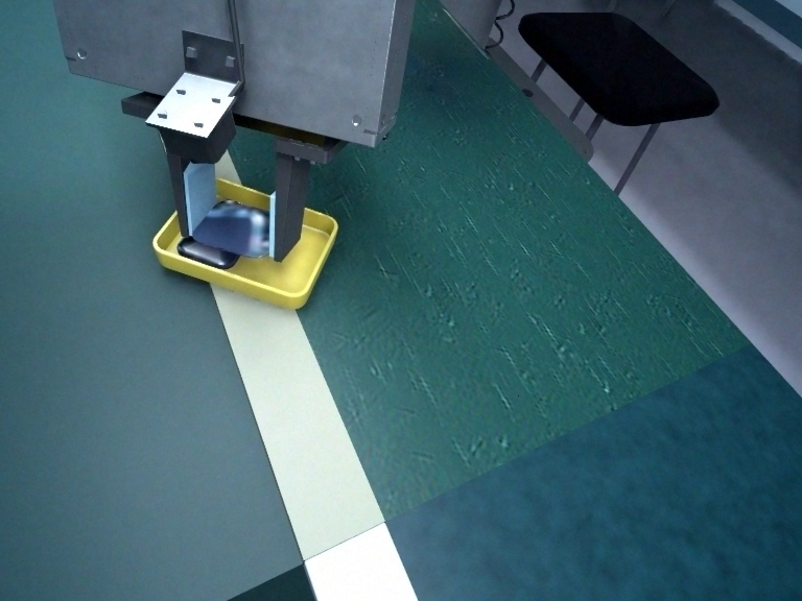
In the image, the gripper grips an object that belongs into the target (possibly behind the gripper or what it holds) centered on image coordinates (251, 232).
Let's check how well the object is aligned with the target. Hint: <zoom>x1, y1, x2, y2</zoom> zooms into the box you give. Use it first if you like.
<zoom>10, 70, 370, 430</zoom>
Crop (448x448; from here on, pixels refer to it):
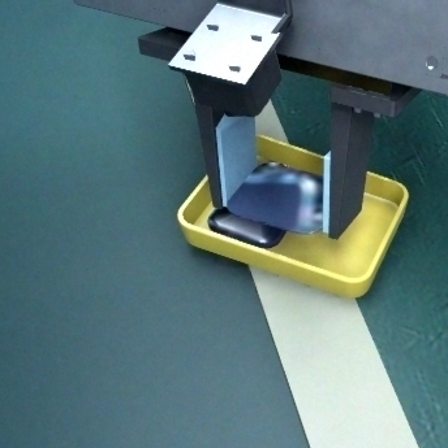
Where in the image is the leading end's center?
[288, 199]
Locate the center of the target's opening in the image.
[300, 202]
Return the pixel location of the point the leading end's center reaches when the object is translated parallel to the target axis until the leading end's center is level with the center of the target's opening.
[289, 214]
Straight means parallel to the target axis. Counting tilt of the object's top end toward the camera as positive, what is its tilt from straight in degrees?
-4°
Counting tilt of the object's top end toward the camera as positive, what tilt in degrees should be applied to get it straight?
4°
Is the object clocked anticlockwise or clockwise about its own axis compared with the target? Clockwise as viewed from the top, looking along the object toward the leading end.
Clockwise
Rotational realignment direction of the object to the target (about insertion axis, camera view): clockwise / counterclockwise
counterclockwise
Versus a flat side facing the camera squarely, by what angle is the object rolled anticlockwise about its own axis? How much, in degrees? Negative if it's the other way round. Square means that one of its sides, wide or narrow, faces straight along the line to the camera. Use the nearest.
-36
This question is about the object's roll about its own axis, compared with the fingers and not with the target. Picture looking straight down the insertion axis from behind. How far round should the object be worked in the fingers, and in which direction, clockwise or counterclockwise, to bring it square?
2° counterclockwise
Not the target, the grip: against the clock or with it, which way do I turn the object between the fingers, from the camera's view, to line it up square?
against
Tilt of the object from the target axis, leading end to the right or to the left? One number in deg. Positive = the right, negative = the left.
7
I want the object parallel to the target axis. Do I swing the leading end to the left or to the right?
Left
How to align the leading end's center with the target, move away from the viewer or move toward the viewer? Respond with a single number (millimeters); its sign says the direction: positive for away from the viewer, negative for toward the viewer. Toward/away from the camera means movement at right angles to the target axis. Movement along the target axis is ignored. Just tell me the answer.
7.3
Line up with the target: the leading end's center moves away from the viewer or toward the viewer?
Away
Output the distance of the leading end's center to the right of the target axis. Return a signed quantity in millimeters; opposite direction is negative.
-5.4
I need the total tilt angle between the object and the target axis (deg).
8°
